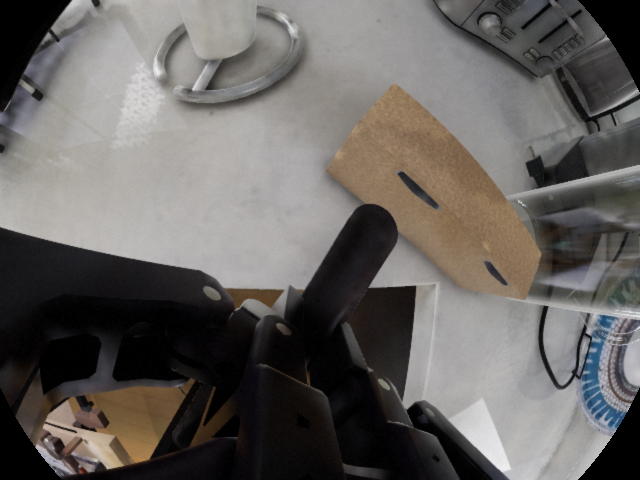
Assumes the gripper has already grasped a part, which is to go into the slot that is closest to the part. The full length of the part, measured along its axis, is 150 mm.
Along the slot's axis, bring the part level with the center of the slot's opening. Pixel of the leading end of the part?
(406, 177)
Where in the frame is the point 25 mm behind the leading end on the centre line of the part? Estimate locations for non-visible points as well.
(358, 254)
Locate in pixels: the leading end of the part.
(385, 210)
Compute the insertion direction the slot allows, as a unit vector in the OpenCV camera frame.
[0.58, -0.80, 0.14]
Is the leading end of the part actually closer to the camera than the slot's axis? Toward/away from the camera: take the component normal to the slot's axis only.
yes
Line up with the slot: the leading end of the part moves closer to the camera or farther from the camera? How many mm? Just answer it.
5.0 mm farther
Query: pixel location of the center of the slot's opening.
(418, 191)
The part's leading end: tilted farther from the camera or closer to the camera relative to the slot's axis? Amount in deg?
6° farther
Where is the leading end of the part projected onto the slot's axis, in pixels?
(398, 223)
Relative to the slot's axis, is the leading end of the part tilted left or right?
left
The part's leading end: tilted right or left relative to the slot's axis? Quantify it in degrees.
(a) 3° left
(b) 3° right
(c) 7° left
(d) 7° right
a
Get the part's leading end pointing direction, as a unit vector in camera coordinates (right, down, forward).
[0.55, -0.80, 0.24]
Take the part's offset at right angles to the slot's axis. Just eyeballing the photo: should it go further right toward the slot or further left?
It should go further right.
